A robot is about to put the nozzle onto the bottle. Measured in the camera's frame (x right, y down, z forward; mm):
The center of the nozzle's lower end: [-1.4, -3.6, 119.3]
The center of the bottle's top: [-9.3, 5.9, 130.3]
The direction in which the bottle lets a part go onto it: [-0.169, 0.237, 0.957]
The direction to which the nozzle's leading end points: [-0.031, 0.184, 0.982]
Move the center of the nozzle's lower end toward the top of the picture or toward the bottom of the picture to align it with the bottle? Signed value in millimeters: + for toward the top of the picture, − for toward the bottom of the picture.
-7
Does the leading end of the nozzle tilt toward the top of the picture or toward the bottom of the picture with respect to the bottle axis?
up
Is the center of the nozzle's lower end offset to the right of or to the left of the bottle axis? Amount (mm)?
6 mm right
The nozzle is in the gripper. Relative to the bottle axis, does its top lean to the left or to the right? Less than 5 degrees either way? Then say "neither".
left
